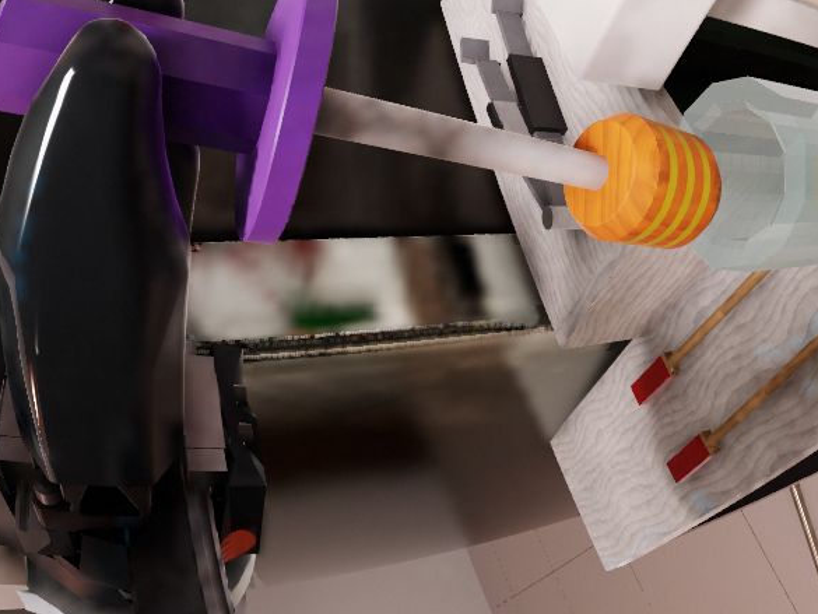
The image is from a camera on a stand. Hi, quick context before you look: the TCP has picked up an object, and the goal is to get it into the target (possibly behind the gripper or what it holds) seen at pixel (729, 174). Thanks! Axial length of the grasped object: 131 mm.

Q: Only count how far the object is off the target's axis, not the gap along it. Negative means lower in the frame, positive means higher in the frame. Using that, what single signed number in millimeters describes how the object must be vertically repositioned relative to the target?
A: +4.6 mm
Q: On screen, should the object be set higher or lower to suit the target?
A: higher
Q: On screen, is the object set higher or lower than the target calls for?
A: lower
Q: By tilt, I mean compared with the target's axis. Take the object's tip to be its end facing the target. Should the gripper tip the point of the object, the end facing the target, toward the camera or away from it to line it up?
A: Toward the camera
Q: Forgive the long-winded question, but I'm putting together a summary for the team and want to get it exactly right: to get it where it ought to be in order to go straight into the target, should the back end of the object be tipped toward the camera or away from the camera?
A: Away
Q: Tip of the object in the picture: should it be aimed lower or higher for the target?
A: higher
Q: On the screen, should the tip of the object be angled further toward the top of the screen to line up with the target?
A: Yes
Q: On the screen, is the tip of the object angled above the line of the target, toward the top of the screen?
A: No
